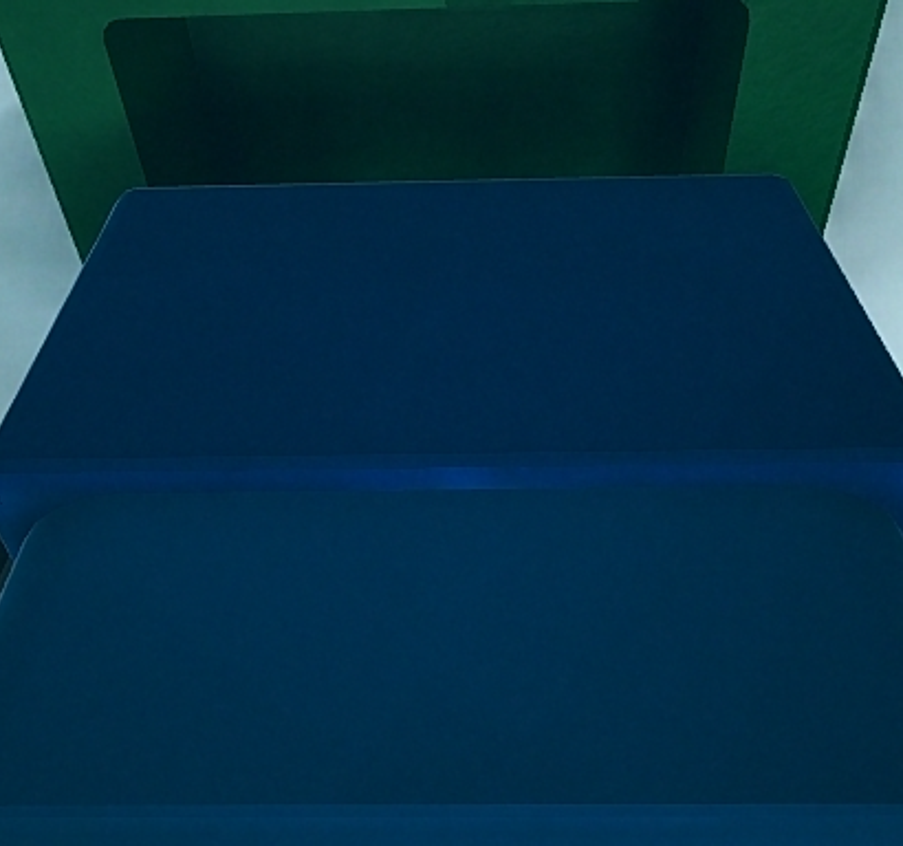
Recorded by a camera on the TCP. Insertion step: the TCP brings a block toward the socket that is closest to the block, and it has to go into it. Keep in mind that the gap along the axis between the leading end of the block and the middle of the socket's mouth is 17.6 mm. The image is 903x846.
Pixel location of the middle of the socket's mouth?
(432, 284)
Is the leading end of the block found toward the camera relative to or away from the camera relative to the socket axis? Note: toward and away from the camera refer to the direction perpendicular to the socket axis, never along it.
away
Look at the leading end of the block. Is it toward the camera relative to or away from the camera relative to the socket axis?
away
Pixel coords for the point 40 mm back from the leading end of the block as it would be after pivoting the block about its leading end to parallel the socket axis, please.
(425, 739)
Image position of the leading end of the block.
(454, 419)
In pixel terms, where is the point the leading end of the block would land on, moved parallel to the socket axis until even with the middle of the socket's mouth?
(463, 328)
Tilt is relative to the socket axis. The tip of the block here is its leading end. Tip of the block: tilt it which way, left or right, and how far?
4° to the right
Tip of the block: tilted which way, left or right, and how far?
4° to the left
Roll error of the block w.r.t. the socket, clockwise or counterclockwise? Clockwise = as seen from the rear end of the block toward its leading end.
clockwise
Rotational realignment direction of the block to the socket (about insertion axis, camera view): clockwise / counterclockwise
counterclockwise
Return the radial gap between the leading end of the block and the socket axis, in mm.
7.8 mm
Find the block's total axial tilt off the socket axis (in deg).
4°
